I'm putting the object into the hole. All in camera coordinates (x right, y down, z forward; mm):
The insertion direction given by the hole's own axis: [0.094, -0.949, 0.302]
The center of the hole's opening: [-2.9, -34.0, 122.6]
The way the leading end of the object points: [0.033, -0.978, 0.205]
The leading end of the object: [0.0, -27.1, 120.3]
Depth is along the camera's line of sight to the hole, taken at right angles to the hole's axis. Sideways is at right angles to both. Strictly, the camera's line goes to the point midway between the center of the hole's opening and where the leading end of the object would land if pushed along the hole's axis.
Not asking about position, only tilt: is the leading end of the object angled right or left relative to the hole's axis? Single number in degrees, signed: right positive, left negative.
-4
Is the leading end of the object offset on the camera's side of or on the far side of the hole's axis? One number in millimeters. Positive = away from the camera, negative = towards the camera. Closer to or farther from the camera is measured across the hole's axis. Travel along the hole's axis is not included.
-0.3
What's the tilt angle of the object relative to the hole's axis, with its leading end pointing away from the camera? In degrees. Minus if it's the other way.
-6
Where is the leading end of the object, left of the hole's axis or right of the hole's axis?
Right
